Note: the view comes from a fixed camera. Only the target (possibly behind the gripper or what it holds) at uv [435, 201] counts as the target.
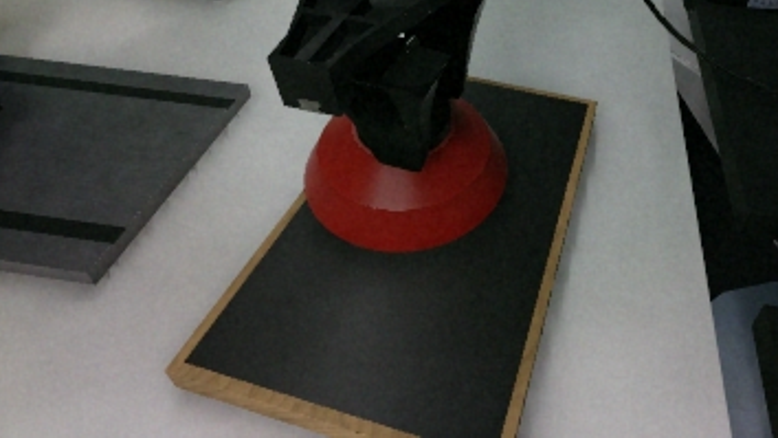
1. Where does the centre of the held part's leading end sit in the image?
(408, 165)
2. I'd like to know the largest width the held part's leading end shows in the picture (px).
204 px
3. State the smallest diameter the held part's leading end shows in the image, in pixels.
152 px
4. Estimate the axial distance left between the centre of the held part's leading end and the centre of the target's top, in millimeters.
13.1 mm
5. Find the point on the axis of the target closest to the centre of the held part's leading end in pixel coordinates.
(434, 184)
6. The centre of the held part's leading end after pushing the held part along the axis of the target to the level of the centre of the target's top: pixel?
(409, 182)
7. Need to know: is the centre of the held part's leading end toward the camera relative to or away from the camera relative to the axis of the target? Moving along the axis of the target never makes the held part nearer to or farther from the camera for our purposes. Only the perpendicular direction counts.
Away
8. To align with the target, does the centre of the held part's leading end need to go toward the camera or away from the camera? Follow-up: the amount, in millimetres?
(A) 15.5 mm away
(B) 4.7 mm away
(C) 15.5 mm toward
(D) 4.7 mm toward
C
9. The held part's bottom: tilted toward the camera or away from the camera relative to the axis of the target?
Away
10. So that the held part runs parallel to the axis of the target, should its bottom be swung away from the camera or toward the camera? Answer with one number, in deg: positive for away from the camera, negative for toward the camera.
-5
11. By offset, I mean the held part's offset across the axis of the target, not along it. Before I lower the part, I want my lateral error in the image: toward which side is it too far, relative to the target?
The left.
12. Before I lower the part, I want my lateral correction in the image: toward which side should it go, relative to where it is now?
The right.
